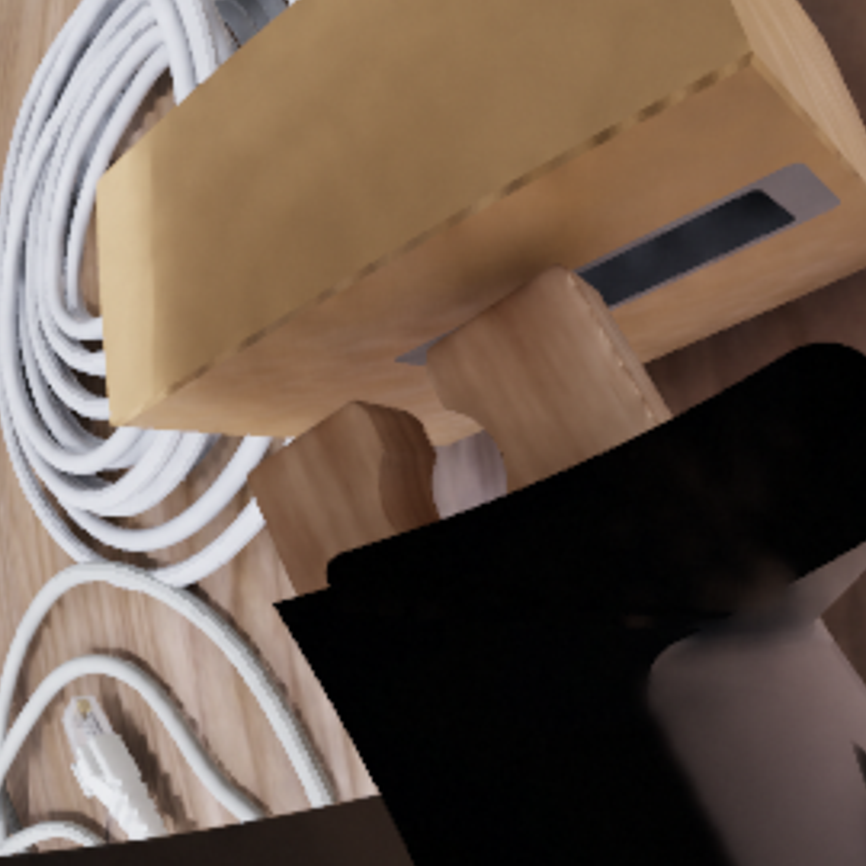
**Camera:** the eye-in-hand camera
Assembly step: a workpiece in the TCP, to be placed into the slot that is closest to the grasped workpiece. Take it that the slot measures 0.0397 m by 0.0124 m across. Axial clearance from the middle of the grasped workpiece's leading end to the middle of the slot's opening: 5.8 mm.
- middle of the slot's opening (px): (609, 284)
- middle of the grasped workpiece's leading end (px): (414, 380)
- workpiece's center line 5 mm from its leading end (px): (436, 424)
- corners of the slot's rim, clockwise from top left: (429, 347), (757, 187), (798, 219), (497, 358)
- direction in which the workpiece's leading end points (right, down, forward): [-0.48, -0.81, 0.32]
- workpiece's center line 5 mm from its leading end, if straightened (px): (425, 429)
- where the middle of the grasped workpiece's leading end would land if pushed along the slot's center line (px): (402, 325)
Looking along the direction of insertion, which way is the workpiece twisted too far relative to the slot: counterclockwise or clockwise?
clockwise
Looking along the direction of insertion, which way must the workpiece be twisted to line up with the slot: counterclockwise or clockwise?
counterclockwise
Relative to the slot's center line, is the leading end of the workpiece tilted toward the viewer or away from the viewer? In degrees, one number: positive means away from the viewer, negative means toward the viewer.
2
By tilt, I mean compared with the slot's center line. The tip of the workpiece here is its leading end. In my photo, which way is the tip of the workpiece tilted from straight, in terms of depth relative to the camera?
Away from the camera
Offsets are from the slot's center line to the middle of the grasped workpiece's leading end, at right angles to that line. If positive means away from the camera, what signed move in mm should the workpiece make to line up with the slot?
+3.4 mm
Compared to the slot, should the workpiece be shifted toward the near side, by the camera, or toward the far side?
Toward the far side, 3.4 mm.
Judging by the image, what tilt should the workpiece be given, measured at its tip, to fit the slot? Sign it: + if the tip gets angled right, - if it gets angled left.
13°
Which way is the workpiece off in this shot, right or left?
It's off to the left.
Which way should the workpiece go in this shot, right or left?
It should go right.
